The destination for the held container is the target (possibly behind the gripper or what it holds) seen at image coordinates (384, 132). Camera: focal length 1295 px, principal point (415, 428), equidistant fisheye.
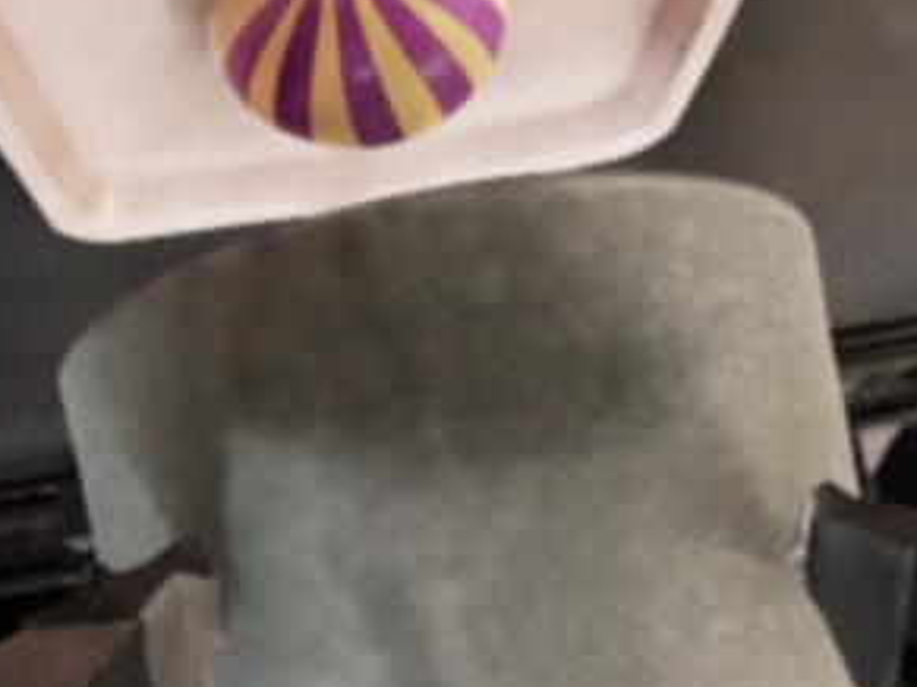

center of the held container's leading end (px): (443, 324)
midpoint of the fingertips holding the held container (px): (513, 545)
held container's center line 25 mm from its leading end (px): (472, 471)
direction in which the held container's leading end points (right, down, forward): [-0.18, -0.96, 0.21]
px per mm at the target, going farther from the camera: 2.4
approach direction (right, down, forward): [-0.19, -0.96, 0.23]

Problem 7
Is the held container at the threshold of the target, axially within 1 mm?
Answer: no
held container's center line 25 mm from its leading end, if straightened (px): (473, 470)
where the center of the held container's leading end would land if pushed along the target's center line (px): (397, 106)
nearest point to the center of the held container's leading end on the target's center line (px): (426, 343)

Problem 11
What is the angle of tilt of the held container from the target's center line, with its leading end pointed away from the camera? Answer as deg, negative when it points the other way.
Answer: -1

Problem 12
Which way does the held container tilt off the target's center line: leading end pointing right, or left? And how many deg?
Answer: 0°

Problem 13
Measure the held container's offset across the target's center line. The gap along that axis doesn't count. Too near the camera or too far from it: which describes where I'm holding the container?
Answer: Too near the camera.

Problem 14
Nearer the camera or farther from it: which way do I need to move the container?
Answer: Farther from it.
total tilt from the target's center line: 1°
